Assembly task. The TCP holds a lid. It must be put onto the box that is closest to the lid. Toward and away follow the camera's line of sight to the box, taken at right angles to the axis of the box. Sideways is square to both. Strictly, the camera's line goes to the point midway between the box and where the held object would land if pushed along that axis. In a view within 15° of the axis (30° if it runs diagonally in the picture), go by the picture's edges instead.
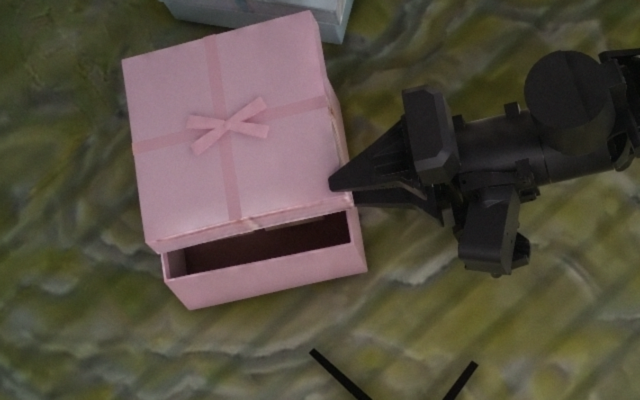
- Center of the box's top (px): (244, 173)
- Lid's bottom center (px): (240, 138)
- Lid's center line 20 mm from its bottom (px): (233, 129)
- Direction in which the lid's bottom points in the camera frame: [0.23, 0.31, 0.92]
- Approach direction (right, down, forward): [0.16, 0.31, 0.94]
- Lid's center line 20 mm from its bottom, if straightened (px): (235, 129)
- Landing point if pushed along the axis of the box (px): (243, 143)

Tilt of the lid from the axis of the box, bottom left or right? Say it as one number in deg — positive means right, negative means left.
3

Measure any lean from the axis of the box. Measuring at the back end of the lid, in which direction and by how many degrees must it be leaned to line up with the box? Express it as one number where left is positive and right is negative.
-3°

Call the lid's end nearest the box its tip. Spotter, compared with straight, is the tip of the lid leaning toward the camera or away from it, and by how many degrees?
Toward the camera, 2°

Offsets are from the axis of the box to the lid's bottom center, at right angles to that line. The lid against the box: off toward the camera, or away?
away

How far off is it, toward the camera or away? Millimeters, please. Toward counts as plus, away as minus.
-22.1 mm
